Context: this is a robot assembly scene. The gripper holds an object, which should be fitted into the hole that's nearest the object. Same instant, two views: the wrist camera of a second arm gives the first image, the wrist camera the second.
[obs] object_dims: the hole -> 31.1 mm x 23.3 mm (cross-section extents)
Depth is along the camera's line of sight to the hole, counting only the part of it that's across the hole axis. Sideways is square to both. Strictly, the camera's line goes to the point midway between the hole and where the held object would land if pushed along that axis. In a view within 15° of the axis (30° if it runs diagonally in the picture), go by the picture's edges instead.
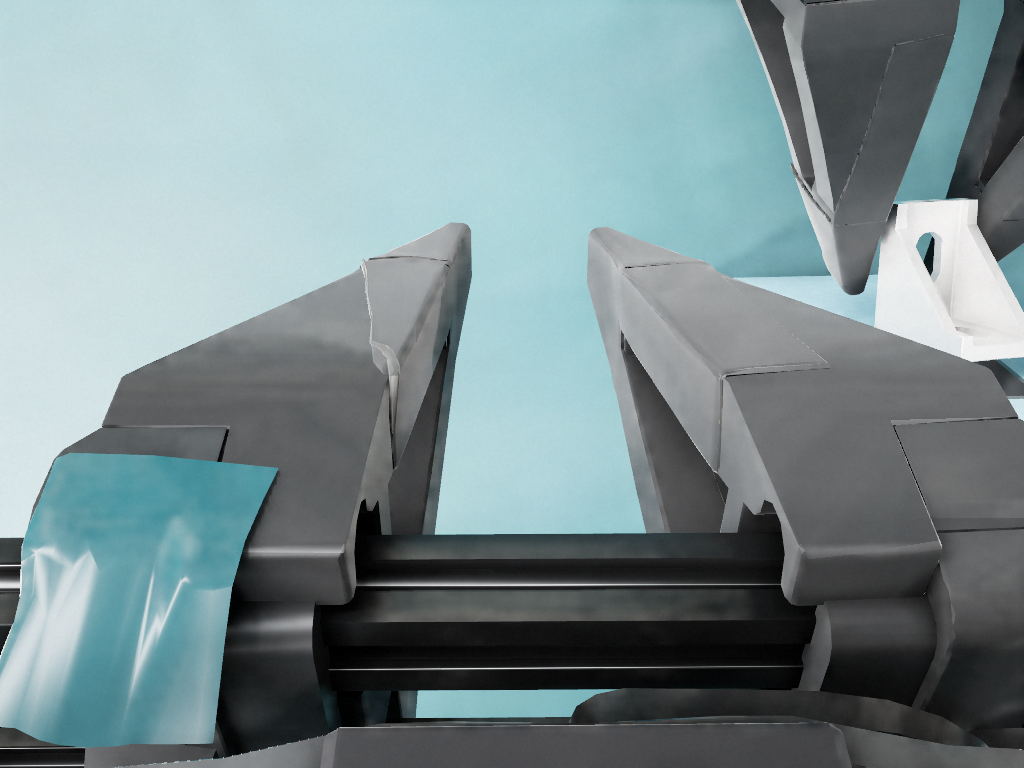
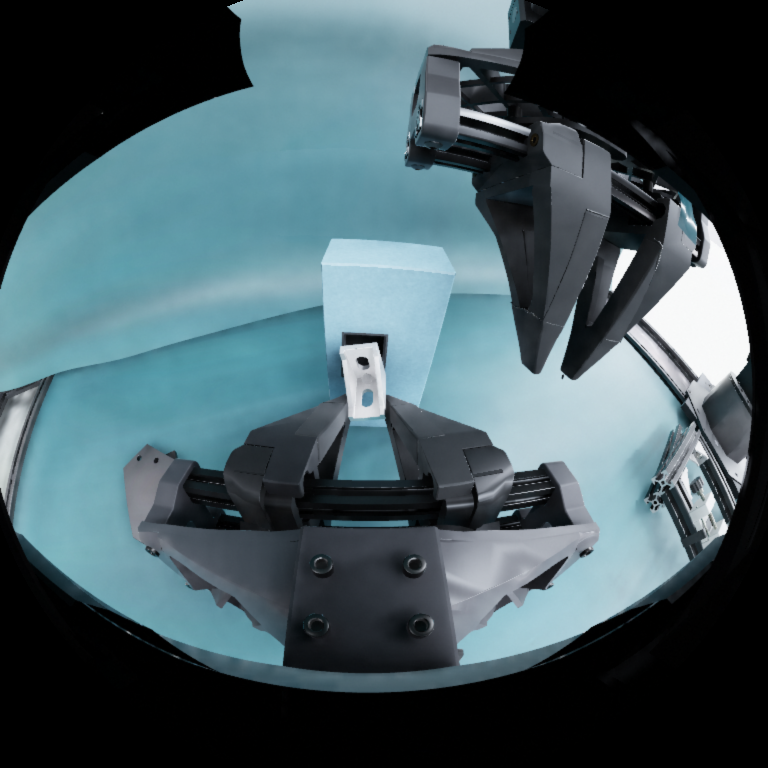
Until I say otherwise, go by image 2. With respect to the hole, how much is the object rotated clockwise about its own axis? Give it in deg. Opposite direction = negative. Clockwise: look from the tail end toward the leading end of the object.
-13
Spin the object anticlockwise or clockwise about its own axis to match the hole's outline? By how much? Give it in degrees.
Clockwise, 13 degrees
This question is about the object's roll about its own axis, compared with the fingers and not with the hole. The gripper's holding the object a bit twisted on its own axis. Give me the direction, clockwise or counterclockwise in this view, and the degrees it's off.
Counterclockwise, 11°
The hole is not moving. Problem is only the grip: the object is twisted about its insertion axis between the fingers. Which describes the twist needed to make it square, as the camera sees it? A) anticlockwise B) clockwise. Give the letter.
B
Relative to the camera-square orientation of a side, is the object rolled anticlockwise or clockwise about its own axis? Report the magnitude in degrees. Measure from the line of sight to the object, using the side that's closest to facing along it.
Anticlockwise, 12 degrees
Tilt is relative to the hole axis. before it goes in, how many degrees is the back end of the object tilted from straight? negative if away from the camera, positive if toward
-8°
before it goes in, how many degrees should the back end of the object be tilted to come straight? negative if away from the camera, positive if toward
+8°
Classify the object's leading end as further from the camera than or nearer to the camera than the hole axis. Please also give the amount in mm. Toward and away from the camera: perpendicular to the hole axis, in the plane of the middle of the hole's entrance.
Nearer, 3 mm
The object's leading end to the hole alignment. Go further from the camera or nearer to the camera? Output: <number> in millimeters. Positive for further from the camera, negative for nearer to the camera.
3
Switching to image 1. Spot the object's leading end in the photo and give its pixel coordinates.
(956, 344)
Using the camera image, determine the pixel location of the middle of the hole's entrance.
(947, 367)
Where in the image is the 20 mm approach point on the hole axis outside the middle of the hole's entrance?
(961, 272)
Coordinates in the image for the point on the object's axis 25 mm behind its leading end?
(966, 218)
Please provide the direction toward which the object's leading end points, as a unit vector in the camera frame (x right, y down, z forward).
[0.03, 0.97, 0.25]
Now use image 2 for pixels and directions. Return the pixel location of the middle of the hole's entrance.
(363, 357)
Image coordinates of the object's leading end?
(363, 361)
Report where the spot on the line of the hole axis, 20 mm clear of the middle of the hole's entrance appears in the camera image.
(362, 384)
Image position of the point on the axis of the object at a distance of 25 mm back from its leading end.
(362, 402)
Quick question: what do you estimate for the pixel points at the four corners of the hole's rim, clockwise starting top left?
(342, 334), (387, 336), (382, 377), (343, 375)
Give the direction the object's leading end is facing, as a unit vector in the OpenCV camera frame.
[-0.02, -0.83, 0.56]
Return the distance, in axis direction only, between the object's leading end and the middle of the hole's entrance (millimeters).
6 mm
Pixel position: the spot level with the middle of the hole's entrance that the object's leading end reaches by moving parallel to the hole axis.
(364, 353)
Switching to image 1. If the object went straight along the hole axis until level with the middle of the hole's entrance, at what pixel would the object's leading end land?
(952, 372)
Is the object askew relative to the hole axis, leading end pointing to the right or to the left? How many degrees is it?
Right, 4 degrees
